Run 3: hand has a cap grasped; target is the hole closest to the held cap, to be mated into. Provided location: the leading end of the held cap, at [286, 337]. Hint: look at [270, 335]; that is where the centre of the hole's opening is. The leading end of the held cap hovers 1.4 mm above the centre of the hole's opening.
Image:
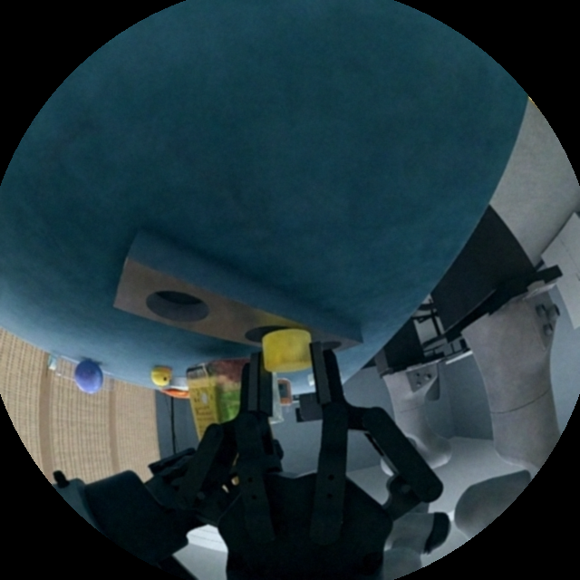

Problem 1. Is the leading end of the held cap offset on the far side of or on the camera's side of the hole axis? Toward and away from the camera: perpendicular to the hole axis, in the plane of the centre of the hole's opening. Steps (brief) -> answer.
Leading end at [286, 337], hole at [270, 335]
Gap along the axis ≈ 1.4 mm
Pushed straight in, it lands at [286, 335]
Its miss has a component of 1.8 px away from the camera
Scale that way ≈ 0.53 px/mm
Offset = 1.8 / 0.53 = 3.4 mm
Final answer: Far side

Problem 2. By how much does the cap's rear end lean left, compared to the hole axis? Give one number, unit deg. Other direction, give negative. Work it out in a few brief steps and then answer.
Leading end at [286, 337]
10 mm back along its center line: [288, 352]
If it were straight, that would be at [288, 352]
The difference has a component of 0.0 px right
At about 1.64 px/mm, that's 0.0 / 1.64 = 0.0 mm
Its rear end leans asin(0.0 / 10) = 0° that way
Final answer: 0

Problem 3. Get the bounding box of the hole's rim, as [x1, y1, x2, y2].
[244, 325, 295, 342]

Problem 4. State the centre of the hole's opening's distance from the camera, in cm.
13.2 cm

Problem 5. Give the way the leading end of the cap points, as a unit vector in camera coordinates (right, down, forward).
[-0.11, -0.85, 0.52]

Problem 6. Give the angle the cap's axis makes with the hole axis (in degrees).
0°
